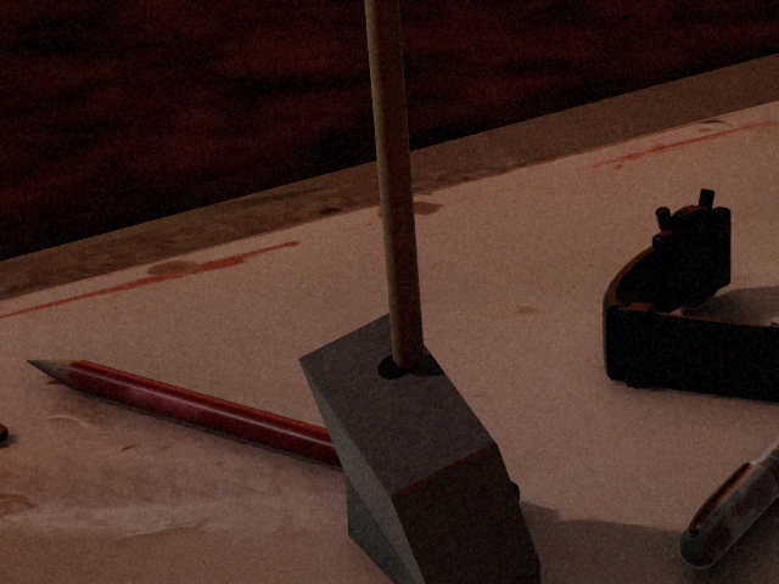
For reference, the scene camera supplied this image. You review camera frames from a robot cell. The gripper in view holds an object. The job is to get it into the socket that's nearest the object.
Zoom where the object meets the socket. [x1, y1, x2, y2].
[340, 270, 480, 410]
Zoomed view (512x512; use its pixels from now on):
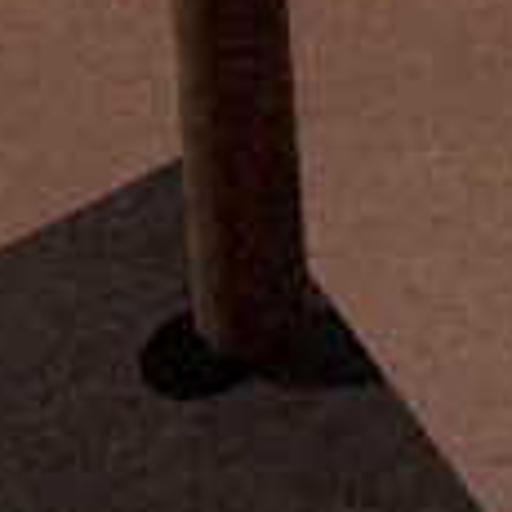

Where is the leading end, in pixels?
(254, 335)

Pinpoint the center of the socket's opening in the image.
(206, 351)

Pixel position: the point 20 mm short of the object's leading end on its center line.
(233, 70)

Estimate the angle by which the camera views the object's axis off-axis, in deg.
56 degrees

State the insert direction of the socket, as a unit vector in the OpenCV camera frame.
[0.28, 0.73, 0.62]

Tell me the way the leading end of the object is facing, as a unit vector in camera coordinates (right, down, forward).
[0.07, 0.84, 0.54]

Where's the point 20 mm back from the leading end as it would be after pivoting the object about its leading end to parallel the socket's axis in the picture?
(166, 104)

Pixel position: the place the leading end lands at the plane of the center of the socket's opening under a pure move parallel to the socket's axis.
(259, 349)

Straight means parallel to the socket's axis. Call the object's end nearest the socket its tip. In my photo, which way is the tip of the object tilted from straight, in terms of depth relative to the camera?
Toward the camera

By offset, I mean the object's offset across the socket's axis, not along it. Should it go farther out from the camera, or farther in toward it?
Farther out from the camera, 1.7 mm.
